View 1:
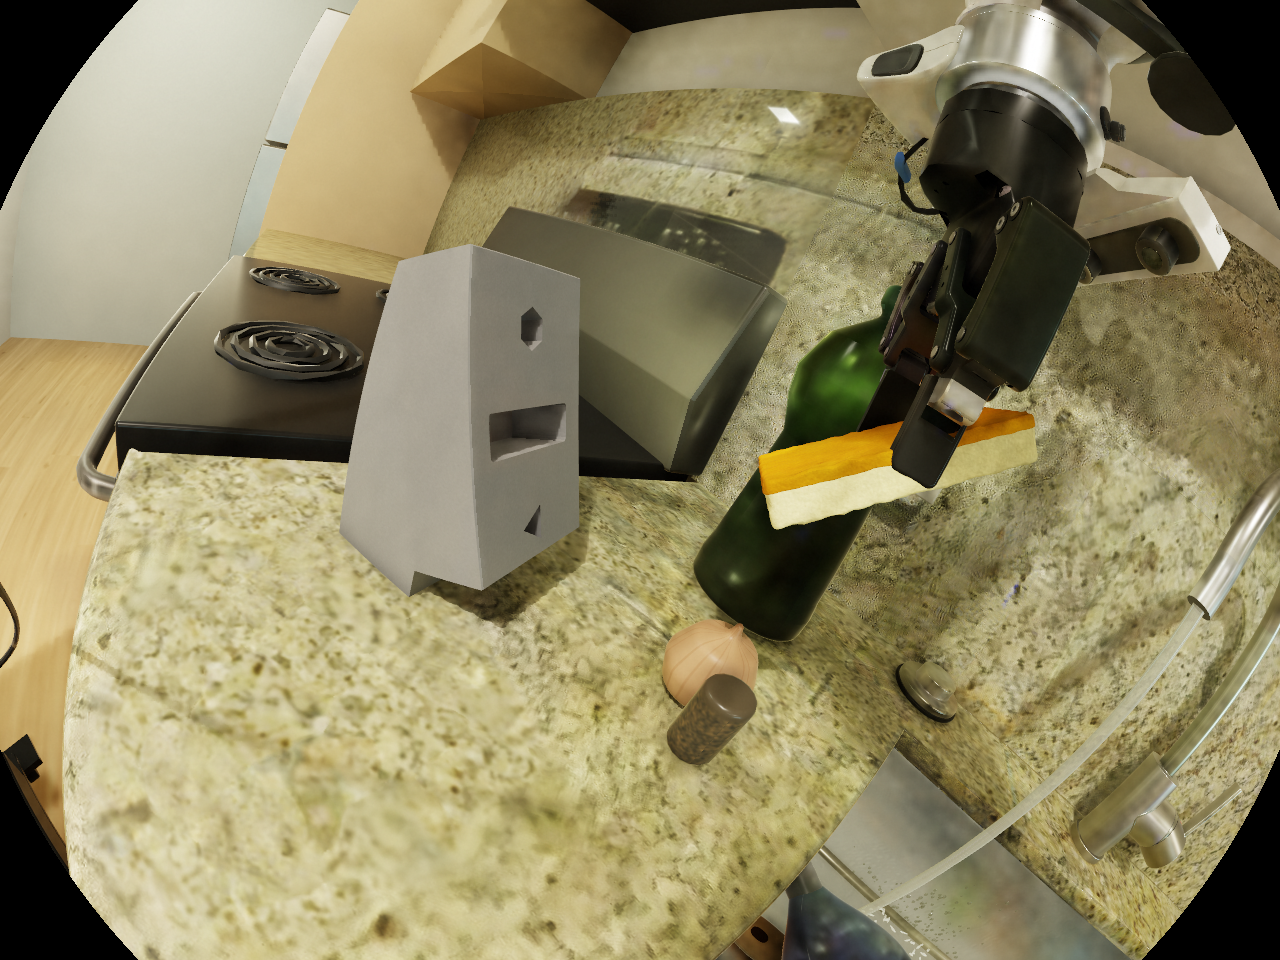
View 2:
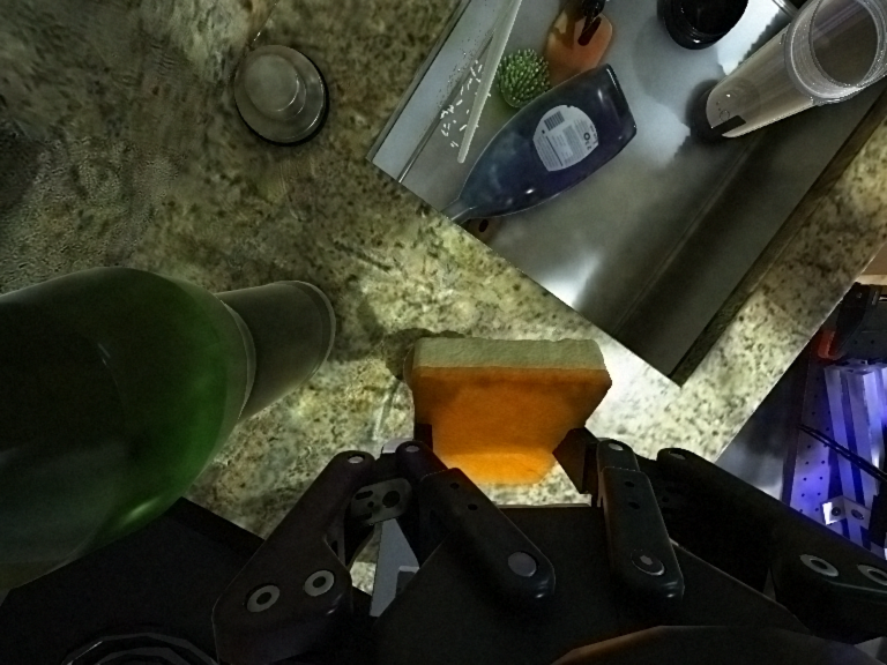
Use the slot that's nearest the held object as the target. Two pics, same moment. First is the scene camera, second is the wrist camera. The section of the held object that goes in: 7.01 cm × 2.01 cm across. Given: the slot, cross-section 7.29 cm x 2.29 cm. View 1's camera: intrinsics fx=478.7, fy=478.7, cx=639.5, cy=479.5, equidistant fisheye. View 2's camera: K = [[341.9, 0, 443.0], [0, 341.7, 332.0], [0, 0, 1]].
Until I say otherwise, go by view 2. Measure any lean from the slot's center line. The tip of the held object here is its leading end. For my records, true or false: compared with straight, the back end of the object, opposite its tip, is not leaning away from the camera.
True
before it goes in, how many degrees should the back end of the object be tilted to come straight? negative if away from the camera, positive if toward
-19°
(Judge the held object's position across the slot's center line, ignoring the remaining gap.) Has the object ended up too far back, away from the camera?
Yes
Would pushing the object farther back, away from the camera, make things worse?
Yes
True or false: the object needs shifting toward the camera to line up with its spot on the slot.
True
